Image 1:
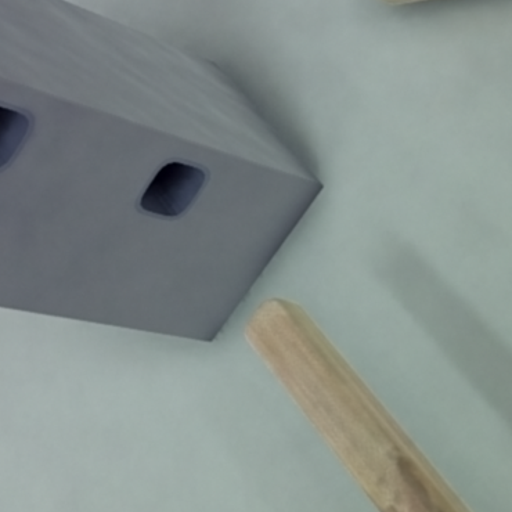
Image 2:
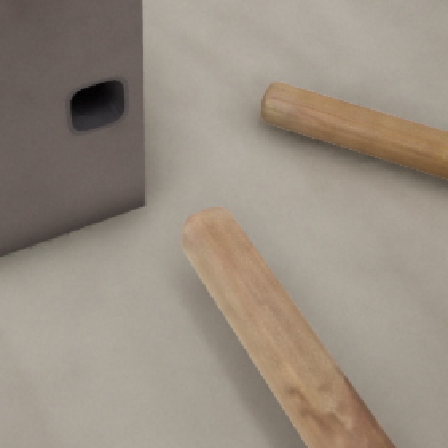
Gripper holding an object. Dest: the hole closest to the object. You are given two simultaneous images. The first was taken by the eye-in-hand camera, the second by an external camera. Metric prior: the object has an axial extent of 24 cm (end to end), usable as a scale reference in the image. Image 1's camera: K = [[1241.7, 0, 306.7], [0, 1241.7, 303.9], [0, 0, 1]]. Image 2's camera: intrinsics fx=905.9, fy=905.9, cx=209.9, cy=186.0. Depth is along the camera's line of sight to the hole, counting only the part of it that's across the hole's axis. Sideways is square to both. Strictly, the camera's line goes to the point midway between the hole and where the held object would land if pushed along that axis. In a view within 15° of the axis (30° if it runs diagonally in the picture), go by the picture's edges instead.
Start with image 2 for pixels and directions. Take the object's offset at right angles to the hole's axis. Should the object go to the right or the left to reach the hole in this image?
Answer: The left
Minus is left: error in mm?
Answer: 3 mm
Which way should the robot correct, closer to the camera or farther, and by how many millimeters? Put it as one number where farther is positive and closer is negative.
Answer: +3 mm
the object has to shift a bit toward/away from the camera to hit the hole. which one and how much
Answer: away, 3 mm
